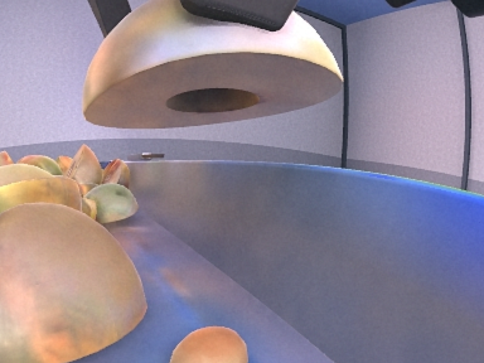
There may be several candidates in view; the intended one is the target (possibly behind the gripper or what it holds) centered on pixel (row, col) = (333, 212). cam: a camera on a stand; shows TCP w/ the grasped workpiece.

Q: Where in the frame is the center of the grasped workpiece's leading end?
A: [213, 101]

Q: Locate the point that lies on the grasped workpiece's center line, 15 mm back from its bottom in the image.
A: [202, 42]

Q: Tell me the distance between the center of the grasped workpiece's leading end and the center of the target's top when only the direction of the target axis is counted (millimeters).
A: 53.3

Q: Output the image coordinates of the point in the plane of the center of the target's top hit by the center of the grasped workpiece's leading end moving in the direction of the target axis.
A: [205, 323]

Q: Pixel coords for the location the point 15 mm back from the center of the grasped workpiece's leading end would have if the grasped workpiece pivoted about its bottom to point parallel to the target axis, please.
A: [213, 40]

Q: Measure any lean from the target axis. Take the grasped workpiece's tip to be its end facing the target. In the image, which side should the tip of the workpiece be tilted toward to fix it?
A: Left

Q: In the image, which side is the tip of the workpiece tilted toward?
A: Right

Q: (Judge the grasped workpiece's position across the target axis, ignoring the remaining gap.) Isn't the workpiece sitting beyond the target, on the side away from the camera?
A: Yes

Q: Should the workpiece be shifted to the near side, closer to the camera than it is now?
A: Yes

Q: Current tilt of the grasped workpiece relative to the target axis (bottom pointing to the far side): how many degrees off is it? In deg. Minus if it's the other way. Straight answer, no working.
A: -4

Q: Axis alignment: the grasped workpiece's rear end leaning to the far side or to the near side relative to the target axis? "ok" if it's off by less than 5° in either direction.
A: ok

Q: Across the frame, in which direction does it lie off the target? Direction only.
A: left

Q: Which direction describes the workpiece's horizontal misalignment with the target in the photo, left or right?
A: Left
